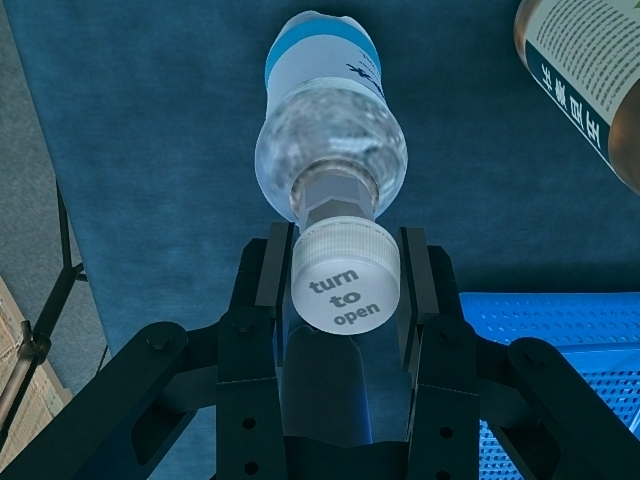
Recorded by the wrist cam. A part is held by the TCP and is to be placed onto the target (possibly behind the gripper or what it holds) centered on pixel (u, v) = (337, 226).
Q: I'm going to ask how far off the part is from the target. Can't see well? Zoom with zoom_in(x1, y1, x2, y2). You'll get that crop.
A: zoom_in(240, 110, 470, 340)
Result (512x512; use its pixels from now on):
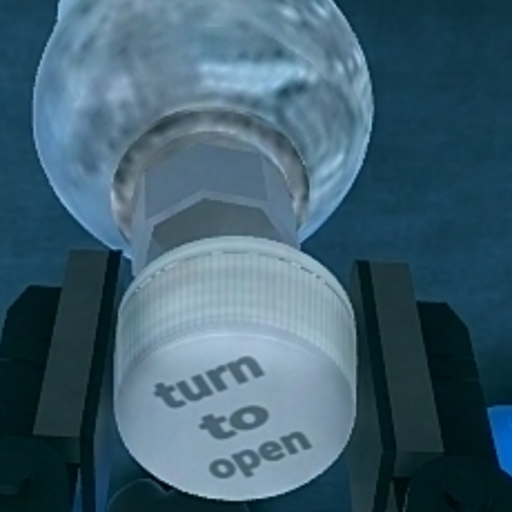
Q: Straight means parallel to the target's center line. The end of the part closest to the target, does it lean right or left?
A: It leans right.
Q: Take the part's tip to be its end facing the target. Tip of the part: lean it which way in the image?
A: Left
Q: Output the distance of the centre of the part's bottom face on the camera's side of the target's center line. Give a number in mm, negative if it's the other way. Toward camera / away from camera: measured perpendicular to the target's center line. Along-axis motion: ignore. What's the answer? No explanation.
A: 8.2
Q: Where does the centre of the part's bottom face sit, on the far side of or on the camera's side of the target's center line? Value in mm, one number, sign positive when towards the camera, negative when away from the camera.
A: 8.2
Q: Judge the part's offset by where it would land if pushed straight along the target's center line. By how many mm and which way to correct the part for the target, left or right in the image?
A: 1.5 mm left
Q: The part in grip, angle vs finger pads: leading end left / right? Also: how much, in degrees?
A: 0°
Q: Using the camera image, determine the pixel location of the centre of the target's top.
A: [217, 259]
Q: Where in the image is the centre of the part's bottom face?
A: [235, 332]
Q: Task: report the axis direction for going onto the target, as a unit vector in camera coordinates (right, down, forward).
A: [-0.03, -0.59, 0.80]
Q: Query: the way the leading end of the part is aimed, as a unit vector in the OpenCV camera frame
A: [0.04, -0.60, 0.80]
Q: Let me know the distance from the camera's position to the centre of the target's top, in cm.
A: 19.9 cm
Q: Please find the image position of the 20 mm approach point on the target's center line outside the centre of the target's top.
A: [224, 342]
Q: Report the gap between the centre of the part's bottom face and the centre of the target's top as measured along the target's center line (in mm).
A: 28.4 mm
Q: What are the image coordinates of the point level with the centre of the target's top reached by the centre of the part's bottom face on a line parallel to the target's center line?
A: [222, 213]
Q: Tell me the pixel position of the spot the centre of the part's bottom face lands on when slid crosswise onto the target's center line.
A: [228, 381]
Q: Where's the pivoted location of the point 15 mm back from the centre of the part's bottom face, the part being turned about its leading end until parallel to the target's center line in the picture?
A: [243, 409]
